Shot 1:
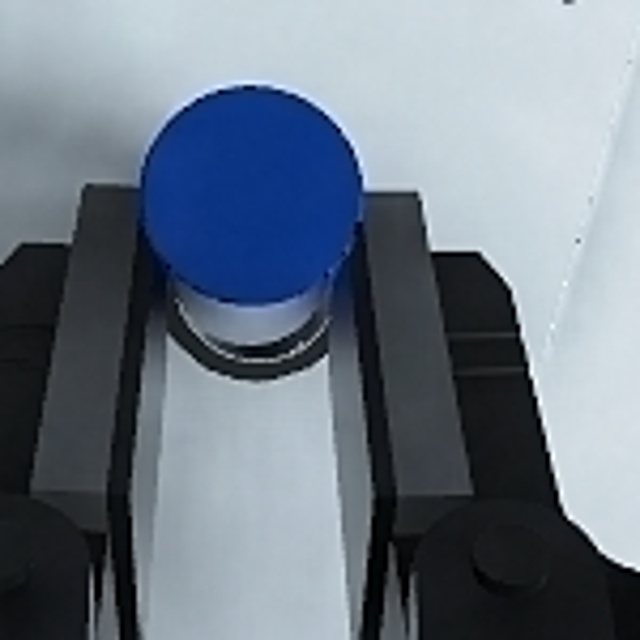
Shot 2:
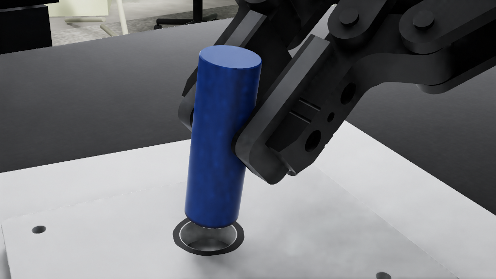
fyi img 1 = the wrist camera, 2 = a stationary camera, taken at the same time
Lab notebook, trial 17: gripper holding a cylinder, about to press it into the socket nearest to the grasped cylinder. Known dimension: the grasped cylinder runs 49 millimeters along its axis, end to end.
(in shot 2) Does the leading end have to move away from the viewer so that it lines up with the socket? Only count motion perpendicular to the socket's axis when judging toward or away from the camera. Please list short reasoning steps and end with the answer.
Leading end at x=211, y=212, socket at x=208, y=233
Gap along the axis ≈ 8.5 mm
Pushed straight in, it lands at x=211, y=236
Its miss has a component of 3.3 px toward the viewer
Scale that way ≈ 1.93 px/mm
Offset = 3.3 / 1.93 = 1.7 mm
Answer: Yes
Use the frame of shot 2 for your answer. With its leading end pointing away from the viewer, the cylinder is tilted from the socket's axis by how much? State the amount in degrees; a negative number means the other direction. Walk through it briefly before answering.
If it were straight, the cylinder would be seen about 57° from end-on
It's seen about 53° from end-on
Its rear end leans 57 - 53 = 4° toward the viewer, so its leading end points away from the viewer
Answer: 4
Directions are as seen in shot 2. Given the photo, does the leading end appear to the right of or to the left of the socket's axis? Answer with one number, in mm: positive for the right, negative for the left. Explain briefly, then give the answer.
Leading end at x=211, y=212, socket at x=208, y=233
Gap along the axis ≈ 8.5 mm
Pushed straight in, it lands at x=211, y=236
Its miss has a component of 3.0 px to the right
Scale that way ≈ 3.33 px/mm
Offset = 3.0 / 3.33 = 0.9 mm
Answer: 0.9
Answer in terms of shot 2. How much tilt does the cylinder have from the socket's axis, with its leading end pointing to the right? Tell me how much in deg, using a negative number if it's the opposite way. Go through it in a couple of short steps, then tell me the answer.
Leading end at x=211, y=212
30 mm back along its center line: x=222, y=122
If it were straight, that would be at x=212, y=118
The difference has a component of 10.4 px to the right
At about 3.72 px/mm, that's 10.4 / 3.72 = 2.8 mm
Its rear end leans asin(2.8 / 30) = 5° that way, so its leading end points to the left
Answer: -5
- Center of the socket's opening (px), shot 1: x=257, y=282
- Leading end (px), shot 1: x=249, y=267
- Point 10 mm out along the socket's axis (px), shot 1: x=269, y=271
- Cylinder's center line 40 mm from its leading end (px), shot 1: x=251, y=212
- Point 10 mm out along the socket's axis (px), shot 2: x=208, y=205
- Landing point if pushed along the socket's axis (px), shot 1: x=240, y=277
